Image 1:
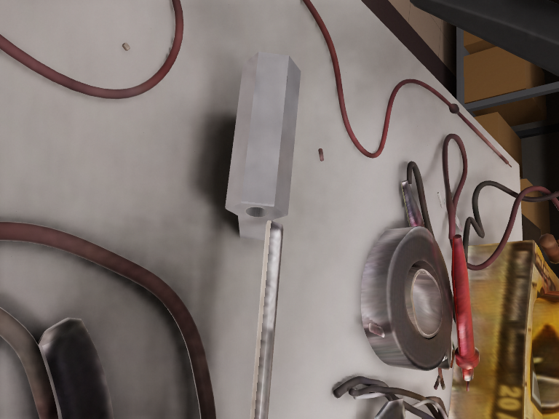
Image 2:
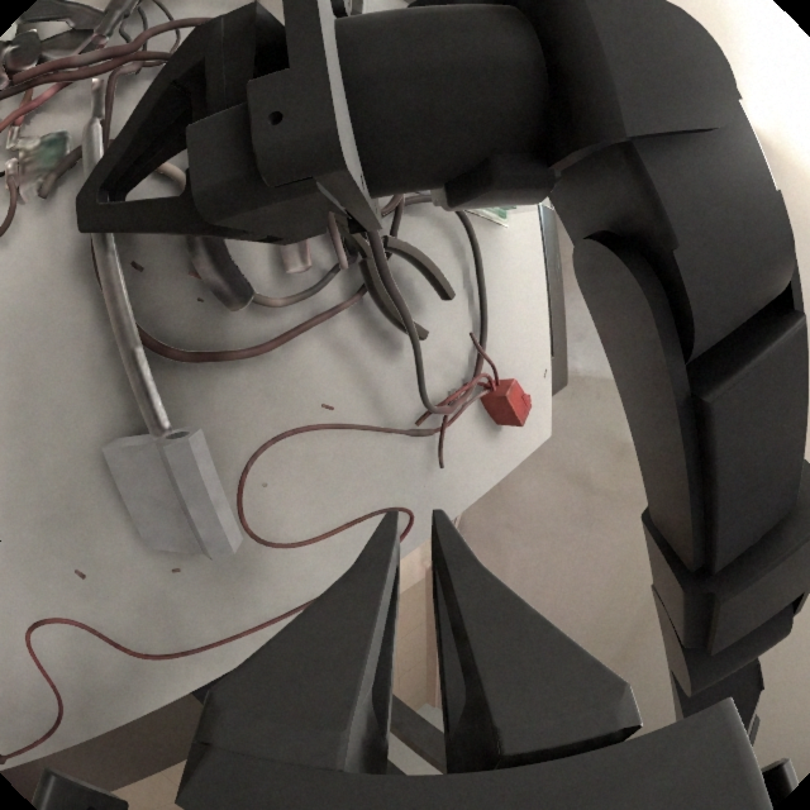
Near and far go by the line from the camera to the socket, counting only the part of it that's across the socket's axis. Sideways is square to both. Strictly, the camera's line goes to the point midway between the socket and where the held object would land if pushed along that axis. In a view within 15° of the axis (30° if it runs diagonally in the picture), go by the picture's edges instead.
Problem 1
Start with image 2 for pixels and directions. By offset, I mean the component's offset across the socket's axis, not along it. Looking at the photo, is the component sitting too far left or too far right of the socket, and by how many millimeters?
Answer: Too far left, 5.5 mm

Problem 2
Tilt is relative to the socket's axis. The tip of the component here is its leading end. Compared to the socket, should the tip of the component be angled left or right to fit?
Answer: Left.

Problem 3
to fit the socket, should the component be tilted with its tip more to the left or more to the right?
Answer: left

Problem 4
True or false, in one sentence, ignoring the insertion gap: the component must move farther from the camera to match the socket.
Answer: True, it must move farther from the camera.

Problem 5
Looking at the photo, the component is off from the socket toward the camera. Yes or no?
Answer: Yes

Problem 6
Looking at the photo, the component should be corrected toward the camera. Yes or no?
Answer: No
